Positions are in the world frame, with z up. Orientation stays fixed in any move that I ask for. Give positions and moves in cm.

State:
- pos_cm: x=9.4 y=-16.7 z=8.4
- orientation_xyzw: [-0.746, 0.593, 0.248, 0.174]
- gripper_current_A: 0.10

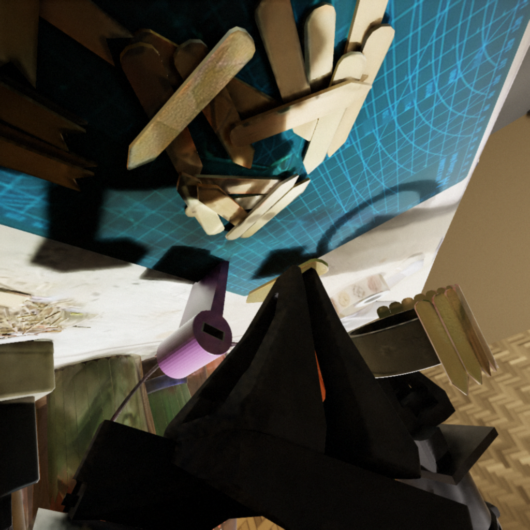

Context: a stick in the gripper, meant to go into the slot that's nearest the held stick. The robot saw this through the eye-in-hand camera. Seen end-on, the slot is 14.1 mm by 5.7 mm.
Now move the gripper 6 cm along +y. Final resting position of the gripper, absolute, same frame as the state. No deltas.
x=9.4 y=-10.7 z=8.4
